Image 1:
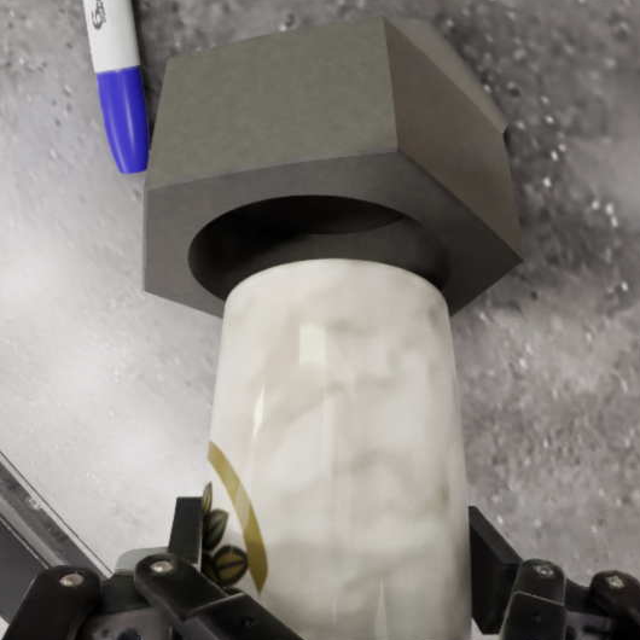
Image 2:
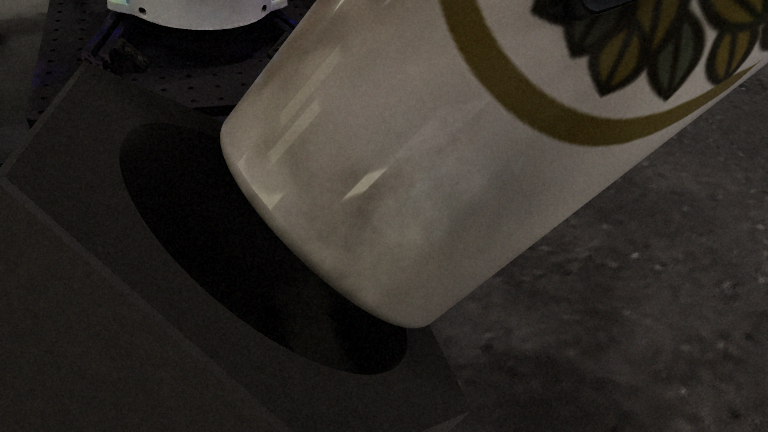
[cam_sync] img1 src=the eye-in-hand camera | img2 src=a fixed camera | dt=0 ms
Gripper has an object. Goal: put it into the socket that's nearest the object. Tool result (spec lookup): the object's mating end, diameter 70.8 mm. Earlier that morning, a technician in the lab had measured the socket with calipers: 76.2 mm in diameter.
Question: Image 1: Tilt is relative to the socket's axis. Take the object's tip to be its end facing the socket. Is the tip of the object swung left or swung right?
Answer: It's swung left.
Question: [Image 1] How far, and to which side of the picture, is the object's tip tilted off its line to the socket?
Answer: 2° to the left
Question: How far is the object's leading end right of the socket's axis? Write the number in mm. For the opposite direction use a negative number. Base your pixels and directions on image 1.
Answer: +5
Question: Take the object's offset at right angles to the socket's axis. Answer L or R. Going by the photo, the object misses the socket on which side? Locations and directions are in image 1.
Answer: R
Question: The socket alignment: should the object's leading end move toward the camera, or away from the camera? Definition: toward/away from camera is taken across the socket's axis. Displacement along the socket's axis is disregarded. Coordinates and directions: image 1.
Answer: toward
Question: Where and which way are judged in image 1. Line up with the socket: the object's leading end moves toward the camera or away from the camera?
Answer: toward
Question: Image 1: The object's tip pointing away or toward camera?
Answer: toward
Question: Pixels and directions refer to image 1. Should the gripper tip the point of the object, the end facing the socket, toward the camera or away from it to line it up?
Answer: Away from it
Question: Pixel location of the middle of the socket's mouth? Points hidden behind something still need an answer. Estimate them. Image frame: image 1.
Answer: x=319, y=270
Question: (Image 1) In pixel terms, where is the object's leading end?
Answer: x=336, y=302
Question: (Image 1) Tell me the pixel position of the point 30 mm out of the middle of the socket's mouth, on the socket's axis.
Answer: x=316, y=366
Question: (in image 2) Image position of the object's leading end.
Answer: x=327, y=225
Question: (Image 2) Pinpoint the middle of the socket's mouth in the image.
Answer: x=282, y=237
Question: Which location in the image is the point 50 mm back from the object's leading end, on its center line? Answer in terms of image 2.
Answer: x=482, y=70
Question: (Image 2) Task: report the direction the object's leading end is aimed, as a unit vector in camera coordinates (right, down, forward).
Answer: [-0.70, 0.69, 0.18]
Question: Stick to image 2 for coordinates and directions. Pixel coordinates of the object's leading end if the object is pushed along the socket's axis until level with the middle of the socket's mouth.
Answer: x=308, y=246
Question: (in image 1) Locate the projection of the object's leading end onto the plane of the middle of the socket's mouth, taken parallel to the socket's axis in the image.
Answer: x=336, y=282
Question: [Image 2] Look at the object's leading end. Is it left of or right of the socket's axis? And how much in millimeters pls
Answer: right, 6 mm
